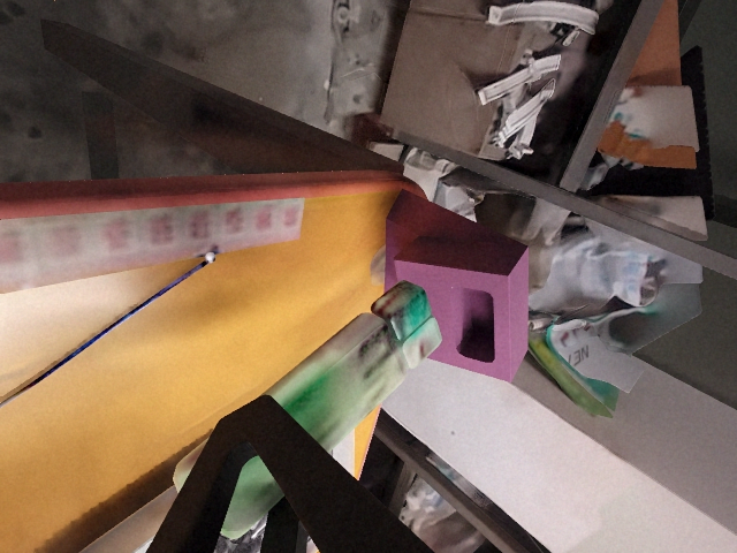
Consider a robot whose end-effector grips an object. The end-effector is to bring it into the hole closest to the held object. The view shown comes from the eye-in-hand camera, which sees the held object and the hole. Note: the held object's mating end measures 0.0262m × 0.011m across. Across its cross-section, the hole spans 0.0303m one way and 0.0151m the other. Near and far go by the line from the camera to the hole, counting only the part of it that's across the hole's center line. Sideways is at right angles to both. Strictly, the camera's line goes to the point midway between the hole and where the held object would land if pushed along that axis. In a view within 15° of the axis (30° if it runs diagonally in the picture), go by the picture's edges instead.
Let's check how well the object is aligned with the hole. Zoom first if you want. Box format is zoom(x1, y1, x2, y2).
zoom(200, 143, 610, 553)
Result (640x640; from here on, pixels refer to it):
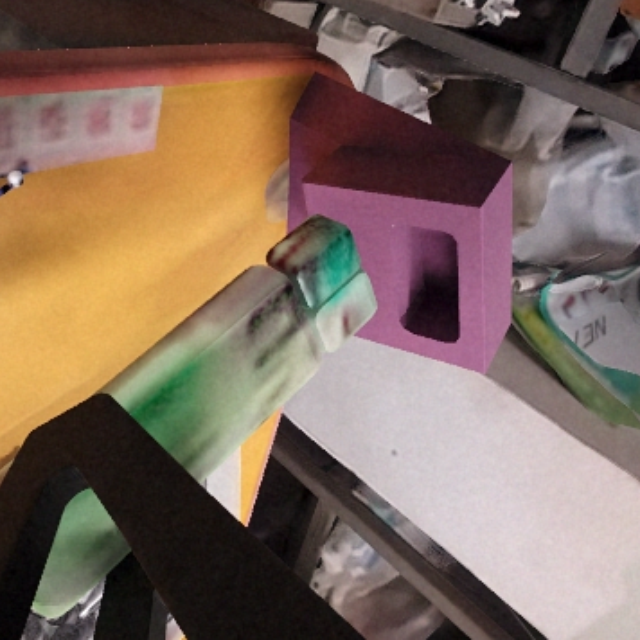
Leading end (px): (353, 260)
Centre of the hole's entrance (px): (425, 285)
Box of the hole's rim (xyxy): [388, 222, 461, 347]
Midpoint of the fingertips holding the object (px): (114, 464)
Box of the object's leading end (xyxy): [325, 210, 380, 305]
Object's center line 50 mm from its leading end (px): (167, 425)
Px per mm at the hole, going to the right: 4.7
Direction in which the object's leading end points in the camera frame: [0.73, -0.57, 0.38]
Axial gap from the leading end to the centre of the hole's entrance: 10 mm
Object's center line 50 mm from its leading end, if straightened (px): (206, 428)
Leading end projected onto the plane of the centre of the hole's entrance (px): (374, 234)

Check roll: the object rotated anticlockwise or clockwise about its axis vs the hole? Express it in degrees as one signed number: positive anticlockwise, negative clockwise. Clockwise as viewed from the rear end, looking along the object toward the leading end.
+2

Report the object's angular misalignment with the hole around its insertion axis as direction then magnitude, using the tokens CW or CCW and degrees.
CCW 2

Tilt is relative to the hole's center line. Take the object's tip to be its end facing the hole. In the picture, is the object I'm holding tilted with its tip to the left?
No

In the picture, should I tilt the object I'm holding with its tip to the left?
Yes

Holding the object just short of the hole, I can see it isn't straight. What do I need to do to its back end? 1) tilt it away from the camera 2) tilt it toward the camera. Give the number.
2

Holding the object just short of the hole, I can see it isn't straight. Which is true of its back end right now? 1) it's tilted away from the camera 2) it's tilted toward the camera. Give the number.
1

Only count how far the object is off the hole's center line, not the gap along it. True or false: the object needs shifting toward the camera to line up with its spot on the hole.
False

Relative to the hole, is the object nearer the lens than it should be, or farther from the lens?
Nearer

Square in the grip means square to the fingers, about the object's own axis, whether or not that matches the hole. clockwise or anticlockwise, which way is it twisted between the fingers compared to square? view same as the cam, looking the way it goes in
clockwise
